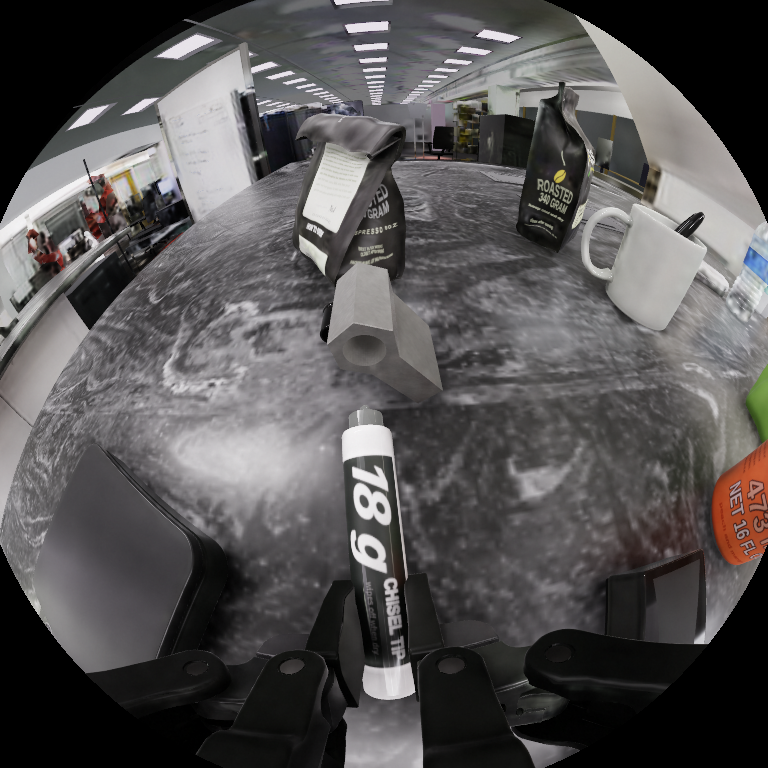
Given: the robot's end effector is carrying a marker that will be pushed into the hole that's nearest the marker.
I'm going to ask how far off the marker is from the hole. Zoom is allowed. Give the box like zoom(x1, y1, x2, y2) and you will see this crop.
zoom(190, 270, 530, 610)
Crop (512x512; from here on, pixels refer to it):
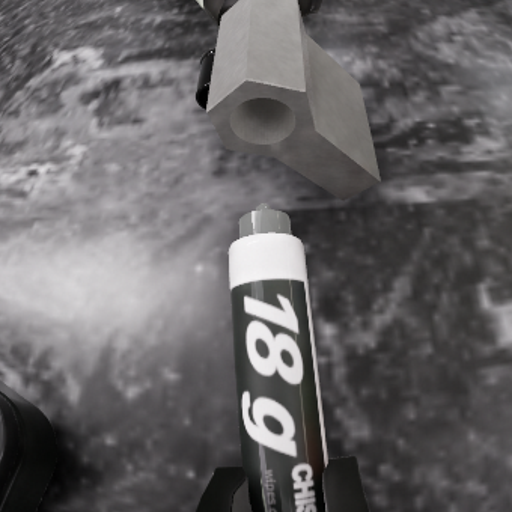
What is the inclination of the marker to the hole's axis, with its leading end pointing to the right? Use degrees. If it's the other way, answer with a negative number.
-4
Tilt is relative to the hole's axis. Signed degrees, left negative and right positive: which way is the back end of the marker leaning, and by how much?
+4°
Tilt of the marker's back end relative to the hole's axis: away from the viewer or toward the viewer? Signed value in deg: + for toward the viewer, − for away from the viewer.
-8
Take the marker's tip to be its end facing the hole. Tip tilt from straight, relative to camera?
8° toward the camera.
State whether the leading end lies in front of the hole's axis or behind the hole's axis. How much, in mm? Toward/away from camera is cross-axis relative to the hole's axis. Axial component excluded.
1.8 mm behind
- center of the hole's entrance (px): [262, 122]
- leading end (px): [263, 204]
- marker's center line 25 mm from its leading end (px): [270, 303]
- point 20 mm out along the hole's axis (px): [262, 178]
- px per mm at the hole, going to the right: 3.5
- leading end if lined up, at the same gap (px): [262, 200]
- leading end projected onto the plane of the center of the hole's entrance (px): [263, 126]
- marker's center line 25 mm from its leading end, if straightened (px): [263, 299]
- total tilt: 9 degrees
